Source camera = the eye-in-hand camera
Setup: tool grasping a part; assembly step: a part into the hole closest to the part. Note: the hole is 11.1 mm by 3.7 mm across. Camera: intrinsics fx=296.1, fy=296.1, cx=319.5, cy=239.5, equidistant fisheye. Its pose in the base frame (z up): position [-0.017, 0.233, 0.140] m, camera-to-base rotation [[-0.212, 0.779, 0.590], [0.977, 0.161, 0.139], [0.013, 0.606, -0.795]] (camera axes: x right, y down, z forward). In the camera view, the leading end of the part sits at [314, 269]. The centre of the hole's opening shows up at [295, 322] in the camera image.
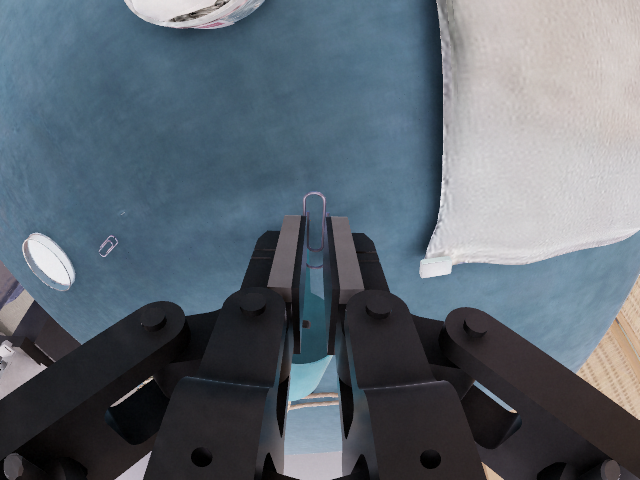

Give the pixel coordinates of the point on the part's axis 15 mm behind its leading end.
[315, 231]

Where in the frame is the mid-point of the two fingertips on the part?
[315, 254]

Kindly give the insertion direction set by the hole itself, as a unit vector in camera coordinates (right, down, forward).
[-0.21, 0.78, 0.59]

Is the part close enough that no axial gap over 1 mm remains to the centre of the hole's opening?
no

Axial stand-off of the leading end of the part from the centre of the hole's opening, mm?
25.0 mm

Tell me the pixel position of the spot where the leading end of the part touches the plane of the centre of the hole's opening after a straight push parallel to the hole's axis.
[302, 313]

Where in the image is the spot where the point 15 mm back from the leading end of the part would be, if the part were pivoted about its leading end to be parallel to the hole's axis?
[324, 234]

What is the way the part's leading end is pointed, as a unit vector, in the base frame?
[0.98, 0.18, 0.12]

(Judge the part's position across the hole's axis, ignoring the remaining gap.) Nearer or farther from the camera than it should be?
farther

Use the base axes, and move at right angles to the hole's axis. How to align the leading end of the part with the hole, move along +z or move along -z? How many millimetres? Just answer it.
5.4 mm +z

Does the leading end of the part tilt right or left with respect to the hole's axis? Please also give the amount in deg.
11.6 degrees right

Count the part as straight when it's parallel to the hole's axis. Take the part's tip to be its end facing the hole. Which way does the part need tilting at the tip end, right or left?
Left

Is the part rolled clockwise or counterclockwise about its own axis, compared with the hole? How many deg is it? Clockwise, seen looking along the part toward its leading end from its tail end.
6.4 degrees clockwise

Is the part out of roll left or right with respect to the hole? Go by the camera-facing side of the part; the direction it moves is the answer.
left

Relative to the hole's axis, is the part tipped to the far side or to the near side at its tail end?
far side

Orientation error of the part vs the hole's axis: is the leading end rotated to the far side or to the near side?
near side

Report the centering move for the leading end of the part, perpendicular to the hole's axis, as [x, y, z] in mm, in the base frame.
[0.0, -2.6, 5.4]

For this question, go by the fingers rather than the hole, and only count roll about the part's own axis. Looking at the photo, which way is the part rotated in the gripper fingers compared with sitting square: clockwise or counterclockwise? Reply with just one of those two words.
clockwise

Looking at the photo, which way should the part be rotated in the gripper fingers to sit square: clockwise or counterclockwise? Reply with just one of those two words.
counterclockwise
